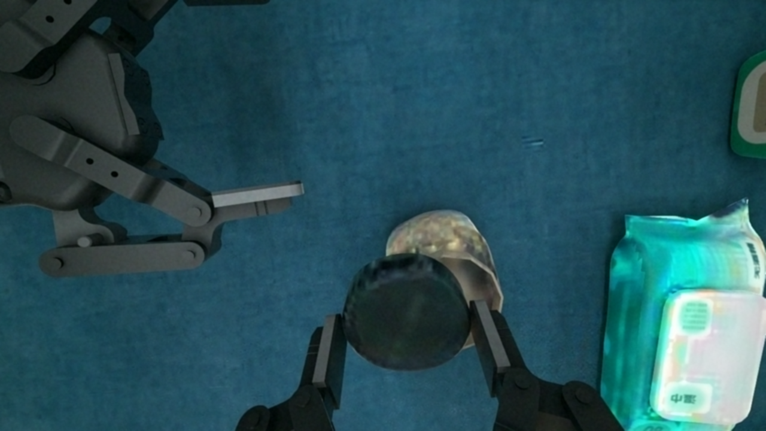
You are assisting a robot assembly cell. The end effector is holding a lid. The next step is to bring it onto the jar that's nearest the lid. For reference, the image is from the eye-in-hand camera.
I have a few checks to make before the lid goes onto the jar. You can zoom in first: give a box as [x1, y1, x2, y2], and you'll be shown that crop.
[210, 51, 590, 431]
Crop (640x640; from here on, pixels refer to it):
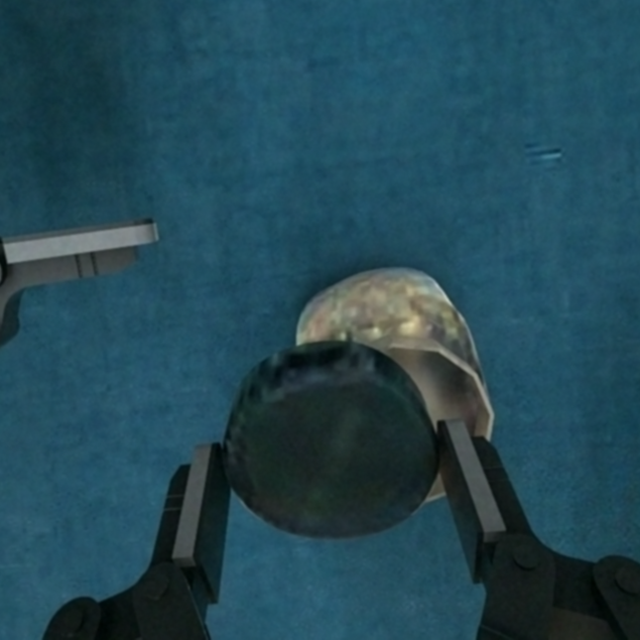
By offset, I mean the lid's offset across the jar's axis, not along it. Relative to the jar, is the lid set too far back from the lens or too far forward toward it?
Too far forward toward the lens, 12.4 mm.
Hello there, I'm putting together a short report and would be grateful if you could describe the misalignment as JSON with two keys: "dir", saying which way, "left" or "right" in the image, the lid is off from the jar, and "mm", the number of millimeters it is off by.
{"dir": "left", "mm": 24.9}
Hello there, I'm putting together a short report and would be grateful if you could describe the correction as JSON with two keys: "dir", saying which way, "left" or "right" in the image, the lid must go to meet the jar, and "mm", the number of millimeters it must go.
{"dir": "right", "mm": 24.9}
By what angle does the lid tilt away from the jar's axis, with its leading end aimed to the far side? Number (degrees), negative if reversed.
-16
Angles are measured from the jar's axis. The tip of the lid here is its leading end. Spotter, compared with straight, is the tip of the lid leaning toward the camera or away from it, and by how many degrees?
Toward the camera, 16°
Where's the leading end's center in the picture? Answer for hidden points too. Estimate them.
(329, 430)
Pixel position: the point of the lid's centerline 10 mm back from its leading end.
(331, 453)
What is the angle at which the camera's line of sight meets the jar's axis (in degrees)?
27
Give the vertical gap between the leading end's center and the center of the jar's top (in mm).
16.3
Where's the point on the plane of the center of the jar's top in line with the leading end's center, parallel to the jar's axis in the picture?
(328, 409)
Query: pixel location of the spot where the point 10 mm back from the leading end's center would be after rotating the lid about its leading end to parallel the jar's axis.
(330, 445)
